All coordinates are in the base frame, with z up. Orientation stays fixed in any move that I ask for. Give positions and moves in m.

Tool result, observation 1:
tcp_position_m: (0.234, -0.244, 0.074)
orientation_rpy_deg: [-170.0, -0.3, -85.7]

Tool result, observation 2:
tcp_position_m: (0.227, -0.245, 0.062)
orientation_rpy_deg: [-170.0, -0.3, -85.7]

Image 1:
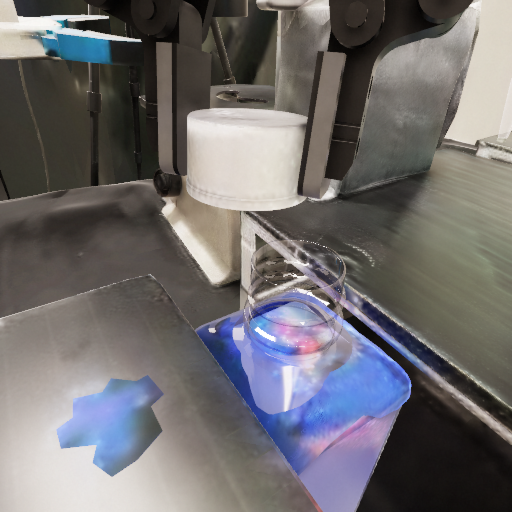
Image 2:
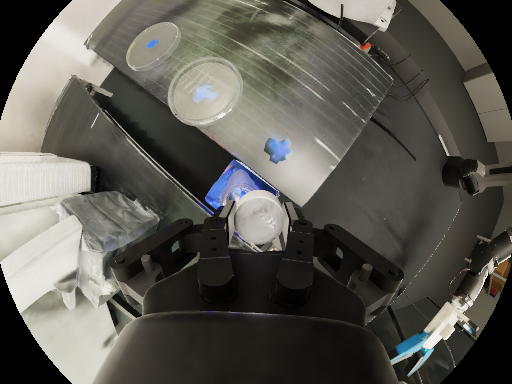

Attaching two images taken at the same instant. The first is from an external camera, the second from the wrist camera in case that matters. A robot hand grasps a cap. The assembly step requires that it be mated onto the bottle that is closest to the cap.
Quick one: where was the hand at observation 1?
(0.234, -0.244, 0.074)
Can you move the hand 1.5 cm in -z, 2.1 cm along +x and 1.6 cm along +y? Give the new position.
(0.248, -0.229, 0.047)
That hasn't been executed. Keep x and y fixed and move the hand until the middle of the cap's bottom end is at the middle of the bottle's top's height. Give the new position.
(0.227, -0.245, 0.039)
